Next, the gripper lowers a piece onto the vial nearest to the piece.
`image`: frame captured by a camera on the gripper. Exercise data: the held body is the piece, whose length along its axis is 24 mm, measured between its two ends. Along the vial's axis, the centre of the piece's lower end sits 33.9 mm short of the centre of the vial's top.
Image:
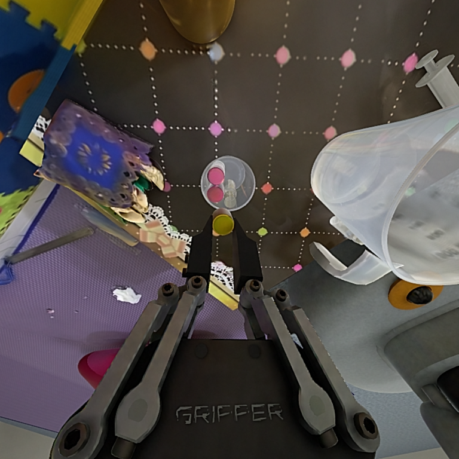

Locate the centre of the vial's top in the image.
[230, 202]

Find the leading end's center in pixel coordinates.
[221, 217]

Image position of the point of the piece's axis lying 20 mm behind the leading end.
[223, 223]

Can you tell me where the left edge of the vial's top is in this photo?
[224, 202]

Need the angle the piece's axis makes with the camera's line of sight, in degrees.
14 degrees

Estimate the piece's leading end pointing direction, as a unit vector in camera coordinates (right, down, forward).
[-0.09, -0.31, 0.95]

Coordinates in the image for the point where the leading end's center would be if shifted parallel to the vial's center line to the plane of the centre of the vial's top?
[222, 204]

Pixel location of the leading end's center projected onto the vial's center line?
[230, 214]

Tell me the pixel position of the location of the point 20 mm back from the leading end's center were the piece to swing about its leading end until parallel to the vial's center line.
[221, 227]

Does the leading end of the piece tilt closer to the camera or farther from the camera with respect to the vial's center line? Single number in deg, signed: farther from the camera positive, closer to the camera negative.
9

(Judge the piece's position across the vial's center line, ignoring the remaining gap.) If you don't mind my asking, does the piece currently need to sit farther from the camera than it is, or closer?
closer

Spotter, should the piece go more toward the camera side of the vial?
Yes
